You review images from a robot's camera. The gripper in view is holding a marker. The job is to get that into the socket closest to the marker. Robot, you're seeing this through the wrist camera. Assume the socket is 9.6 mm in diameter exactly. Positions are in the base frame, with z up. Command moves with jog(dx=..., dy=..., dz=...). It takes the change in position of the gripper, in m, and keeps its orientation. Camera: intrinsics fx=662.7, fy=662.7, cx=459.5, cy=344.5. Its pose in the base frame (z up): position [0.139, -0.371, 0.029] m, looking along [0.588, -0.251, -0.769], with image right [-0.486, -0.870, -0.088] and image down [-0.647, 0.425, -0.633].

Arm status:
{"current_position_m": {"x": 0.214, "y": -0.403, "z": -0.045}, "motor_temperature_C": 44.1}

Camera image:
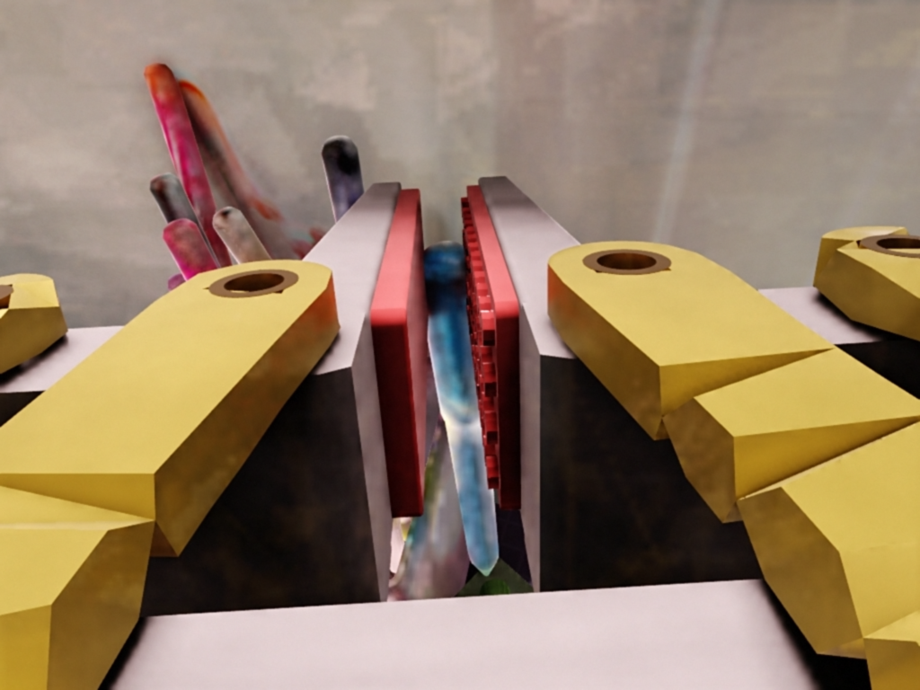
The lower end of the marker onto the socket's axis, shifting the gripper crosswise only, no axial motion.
jog(dx=-0.005, dy=0.000, dz=0.000)

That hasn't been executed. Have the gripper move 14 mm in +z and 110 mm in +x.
jog(dx=0.110, dy=0.000, dz=0.014)
